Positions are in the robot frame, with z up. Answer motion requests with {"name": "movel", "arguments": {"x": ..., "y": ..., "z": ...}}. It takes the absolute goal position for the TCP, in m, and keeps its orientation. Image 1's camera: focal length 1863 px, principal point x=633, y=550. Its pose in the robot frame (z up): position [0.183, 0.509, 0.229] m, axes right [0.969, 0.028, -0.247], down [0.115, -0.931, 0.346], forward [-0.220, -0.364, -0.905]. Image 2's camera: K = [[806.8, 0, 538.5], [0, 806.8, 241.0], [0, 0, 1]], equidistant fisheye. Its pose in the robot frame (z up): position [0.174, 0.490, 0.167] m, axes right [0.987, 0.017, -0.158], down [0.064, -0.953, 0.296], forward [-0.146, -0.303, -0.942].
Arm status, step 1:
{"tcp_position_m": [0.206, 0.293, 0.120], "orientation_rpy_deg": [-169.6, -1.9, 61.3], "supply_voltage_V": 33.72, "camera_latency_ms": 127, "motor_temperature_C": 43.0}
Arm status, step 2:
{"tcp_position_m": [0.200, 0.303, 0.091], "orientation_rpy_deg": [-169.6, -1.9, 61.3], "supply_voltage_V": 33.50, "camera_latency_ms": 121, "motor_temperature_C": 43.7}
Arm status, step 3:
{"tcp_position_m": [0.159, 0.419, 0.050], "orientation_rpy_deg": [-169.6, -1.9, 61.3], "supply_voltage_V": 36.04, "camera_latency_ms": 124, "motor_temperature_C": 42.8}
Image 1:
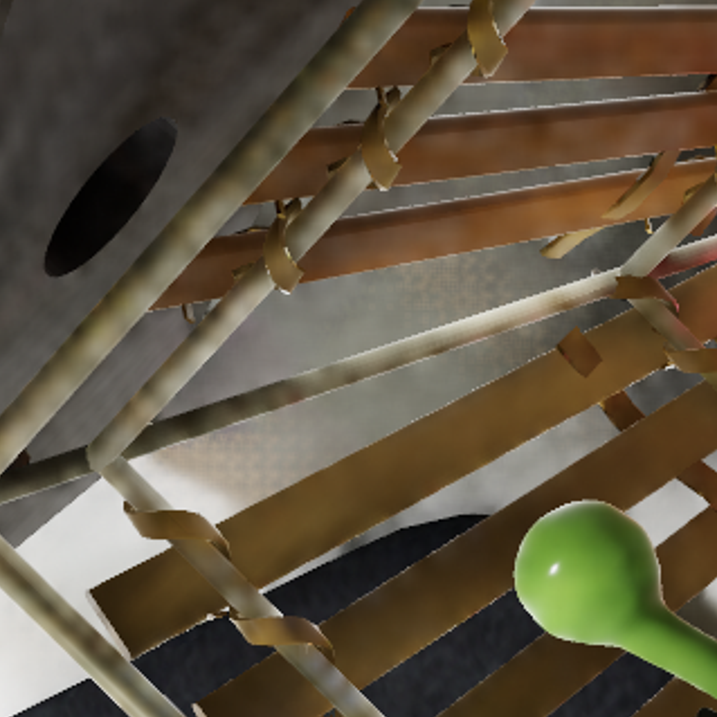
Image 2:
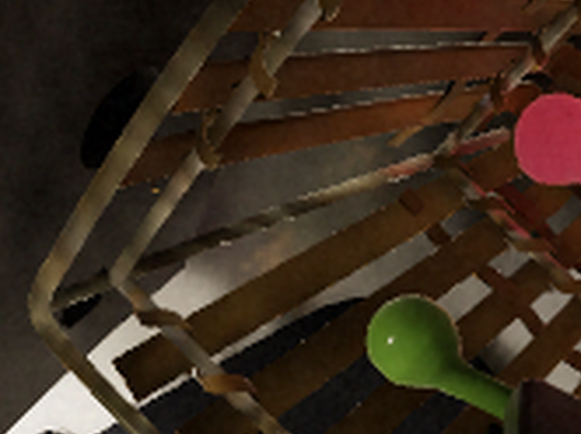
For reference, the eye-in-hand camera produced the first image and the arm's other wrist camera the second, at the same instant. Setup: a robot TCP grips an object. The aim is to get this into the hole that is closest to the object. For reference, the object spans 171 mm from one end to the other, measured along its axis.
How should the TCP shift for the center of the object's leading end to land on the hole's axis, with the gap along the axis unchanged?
{"name": "movel", "arguments": {"x": 0.159, "y": 0.419, "z": 0.055}}
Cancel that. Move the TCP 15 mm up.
{"name": "movel", "arguments": {"x": 0.159, "y": 0.419, "z": 0.065}}
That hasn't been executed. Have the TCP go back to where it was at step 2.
{"name": "movel", "arguments": {"x": 0.200, "y": 0.303, "z": 0.091}}
